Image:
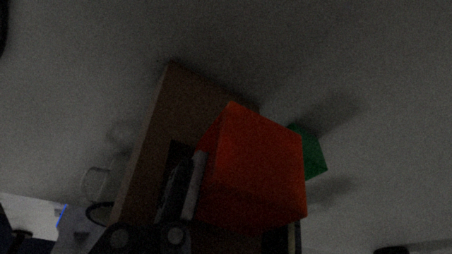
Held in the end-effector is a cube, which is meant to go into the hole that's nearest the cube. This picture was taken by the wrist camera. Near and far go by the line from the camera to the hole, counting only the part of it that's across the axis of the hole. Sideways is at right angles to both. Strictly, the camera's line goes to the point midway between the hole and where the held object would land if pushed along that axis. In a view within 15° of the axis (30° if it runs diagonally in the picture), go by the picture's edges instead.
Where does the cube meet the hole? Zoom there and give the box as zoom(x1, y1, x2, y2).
zoom(100, 74, 280, 254)
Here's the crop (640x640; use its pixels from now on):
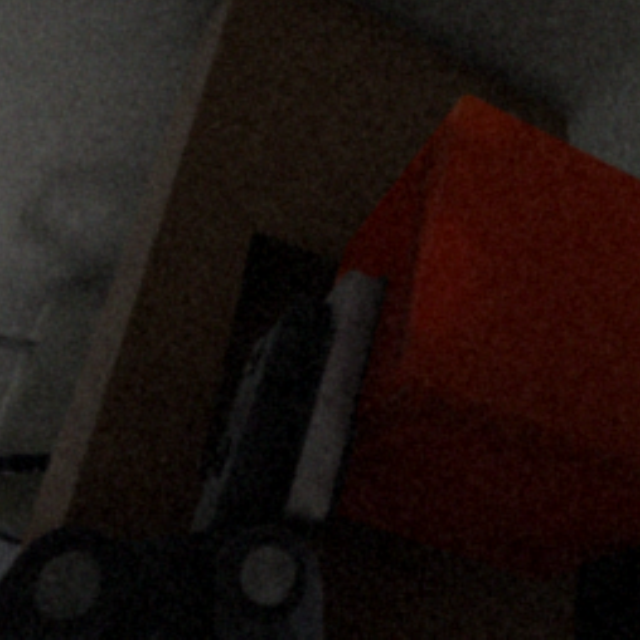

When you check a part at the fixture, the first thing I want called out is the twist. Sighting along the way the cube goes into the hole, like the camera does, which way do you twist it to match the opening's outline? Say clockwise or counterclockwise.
counterclockwise

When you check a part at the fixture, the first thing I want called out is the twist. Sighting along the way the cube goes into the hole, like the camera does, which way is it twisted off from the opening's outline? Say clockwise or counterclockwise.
clockwise

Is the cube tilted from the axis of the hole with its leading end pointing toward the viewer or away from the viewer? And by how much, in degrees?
away, 7°

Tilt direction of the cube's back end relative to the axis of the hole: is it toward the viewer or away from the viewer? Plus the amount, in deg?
toward, 7°
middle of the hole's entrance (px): (354, 382)
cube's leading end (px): (436, 403)
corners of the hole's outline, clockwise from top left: (253, 229), (465, 312), (464, 549), (197, 481)
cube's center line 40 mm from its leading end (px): (557, 309)
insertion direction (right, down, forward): [-0.56, 0.56, 0.62]
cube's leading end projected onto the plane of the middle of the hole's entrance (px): (392, 435)
